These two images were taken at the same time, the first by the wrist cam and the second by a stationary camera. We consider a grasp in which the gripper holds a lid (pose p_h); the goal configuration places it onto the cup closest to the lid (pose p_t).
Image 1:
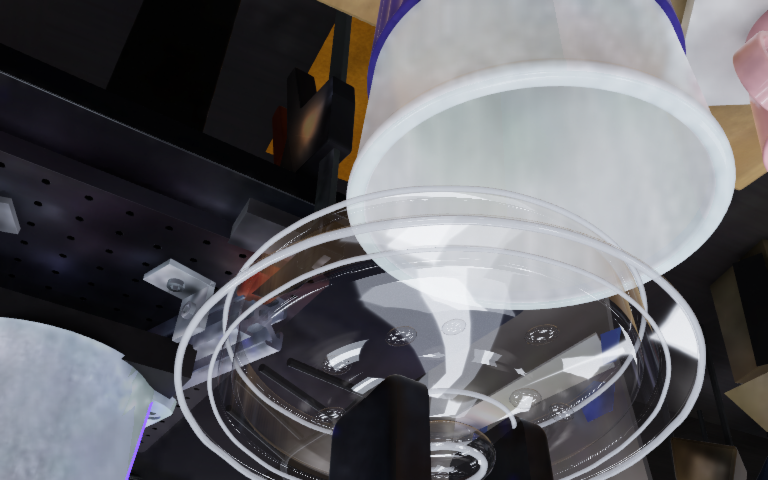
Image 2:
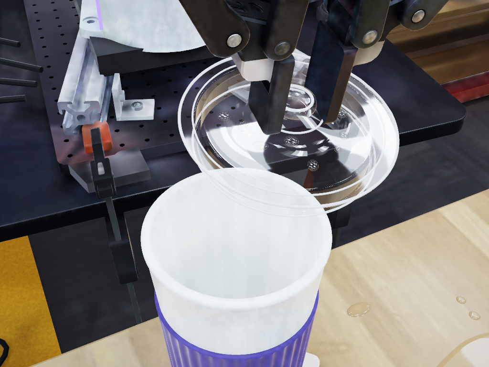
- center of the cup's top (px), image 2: [236, 227]
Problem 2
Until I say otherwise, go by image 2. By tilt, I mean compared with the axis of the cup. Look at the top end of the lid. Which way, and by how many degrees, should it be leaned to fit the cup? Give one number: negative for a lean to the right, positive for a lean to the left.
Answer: +6°
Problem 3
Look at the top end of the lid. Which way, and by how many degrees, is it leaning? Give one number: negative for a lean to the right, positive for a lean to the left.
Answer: -6°
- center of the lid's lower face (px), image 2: [284, 144]
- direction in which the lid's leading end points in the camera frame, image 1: [0.00, -0.71, 0.71]
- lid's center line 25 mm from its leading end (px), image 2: [293, 101]
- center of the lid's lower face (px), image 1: [432, 340]
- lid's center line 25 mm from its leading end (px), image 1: [439, 457]
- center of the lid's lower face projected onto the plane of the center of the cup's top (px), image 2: [279, 206]
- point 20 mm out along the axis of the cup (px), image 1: [539, 287]
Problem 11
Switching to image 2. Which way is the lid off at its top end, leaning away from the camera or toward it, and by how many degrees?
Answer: Toward the camera, 8°
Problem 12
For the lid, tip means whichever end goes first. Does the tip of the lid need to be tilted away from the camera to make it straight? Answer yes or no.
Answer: no
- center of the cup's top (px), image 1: [532, 217]
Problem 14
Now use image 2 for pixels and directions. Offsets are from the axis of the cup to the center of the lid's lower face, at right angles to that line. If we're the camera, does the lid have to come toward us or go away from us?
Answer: toward us
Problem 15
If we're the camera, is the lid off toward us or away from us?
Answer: away from us
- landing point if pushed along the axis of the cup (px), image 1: [434, 190]
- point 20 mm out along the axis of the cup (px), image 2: [236, 196]
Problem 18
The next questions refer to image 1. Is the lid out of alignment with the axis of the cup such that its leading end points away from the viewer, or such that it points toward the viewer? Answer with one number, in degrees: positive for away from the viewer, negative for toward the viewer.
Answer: 9
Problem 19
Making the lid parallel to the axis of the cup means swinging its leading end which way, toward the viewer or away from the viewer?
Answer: toward
